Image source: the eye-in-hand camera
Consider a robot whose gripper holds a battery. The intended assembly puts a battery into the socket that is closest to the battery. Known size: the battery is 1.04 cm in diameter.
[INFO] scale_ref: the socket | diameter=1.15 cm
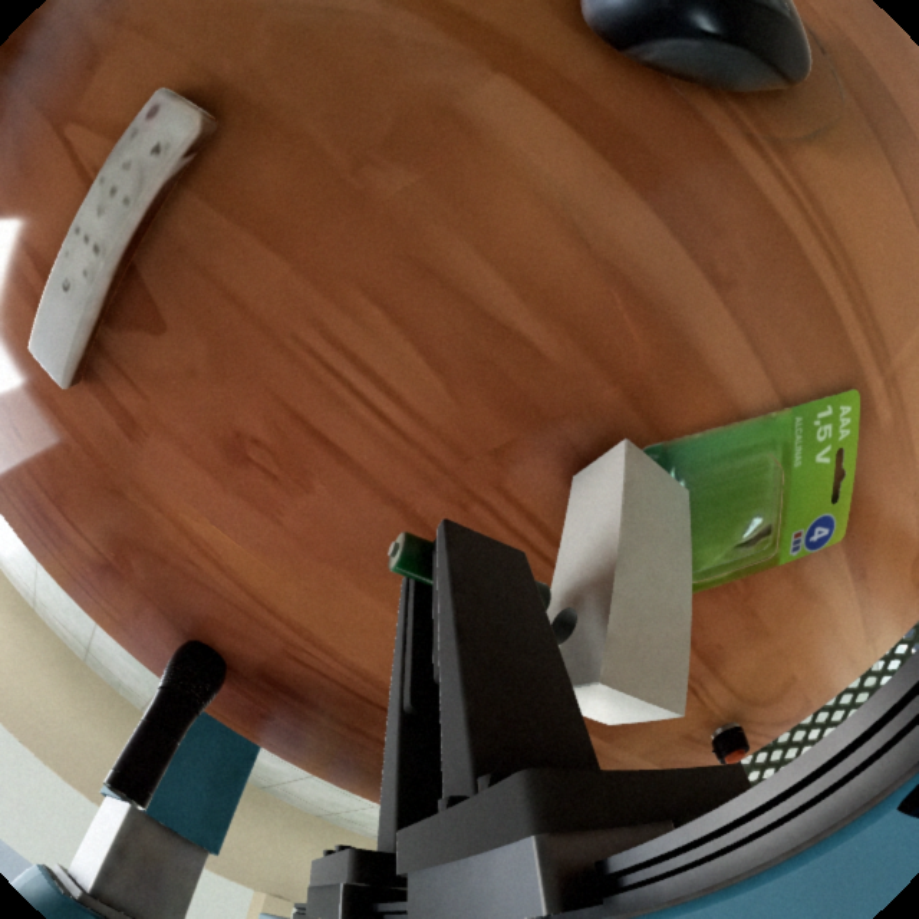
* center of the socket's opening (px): [562, 626]
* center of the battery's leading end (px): [540, 601]
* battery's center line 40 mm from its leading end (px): [408, 555]
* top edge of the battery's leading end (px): [547, 584]
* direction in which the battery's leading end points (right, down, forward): [0.86, 0.41, 0.29]
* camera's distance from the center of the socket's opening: 12.1 cm
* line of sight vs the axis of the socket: 56.3 deg
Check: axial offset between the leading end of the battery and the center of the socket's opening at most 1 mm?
no
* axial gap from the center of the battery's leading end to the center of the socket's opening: 8 mm
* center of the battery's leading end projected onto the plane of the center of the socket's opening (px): [561, 613]
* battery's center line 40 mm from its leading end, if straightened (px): [416, 530]
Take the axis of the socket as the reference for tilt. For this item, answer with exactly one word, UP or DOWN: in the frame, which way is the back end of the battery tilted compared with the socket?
DOWN
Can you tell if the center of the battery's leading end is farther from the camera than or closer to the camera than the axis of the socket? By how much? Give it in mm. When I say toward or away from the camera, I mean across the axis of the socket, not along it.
farther, 4 mm
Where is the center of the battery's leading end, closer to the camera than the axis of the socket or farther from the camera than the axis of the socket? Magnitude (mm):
farther, 4 mm
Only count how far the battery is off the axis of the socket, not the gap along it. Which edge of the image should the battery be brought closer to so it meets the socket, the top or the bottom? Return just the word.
bottom
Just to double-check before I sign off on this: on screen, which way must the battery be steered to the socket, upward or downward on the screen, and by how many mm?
Downward, 3 mm
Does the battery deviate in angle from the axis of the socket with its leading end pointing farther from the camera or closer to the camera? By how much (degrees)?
farther, 5.2 deg
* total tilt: 10.3 deg
